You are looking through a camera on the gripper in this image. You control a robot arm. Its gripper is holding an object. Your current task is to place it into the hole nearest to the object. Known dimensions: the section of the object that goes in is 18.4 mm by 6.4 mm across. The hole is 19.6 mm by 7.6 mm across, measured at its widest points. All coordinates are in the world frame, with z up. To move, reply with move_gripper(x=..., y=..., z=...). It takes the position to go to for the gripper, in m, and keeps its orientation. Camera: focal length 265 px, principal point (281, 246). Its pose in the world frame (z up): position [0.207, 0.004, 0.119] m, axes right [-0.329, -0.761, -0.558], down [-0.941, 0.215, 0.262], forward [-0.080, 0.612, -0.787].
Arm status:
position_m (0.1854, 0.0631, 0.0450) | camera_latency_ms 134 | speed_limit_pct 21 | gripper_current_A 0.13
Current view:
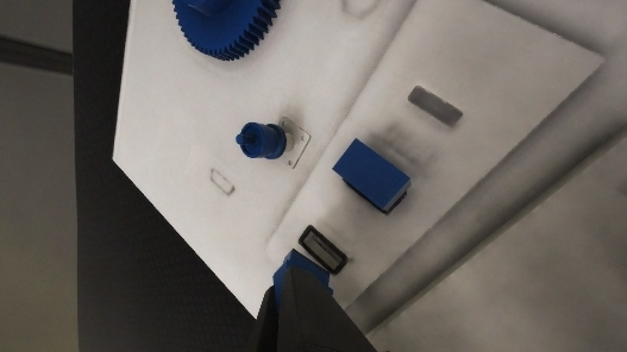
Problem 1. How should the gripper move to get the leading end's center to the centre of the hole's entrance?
move_gripper(x=0.1873, y=0.0635, z=0.0294)
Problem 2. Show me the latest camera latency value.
134 ms
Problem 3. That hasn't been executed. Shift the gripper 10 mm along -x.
move_gripper(x=0.1754, y=0.0631, z=0.0450)
